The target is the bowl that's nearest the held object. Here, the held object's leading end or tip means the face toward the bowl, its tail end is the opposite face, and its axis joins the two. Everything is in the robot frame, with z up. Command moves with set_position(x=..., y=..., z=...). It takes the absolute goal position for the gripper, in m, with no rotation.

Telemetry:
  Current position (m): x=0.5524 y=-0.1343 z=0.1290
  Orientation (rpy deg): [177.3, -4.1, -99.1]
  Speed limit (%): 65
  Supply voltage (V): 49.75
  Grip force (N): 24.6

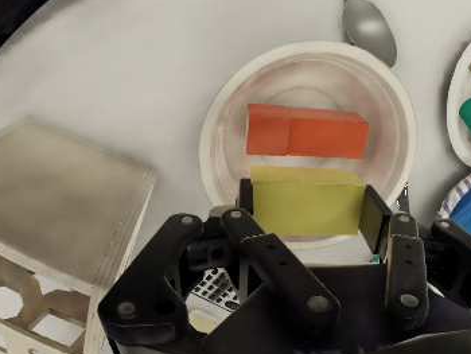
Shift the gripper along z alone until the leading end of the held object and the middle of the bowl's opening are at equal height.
set_position(x=0.5524, y=-0.1343, z=0.1021)
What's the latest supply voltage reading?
49.75 V
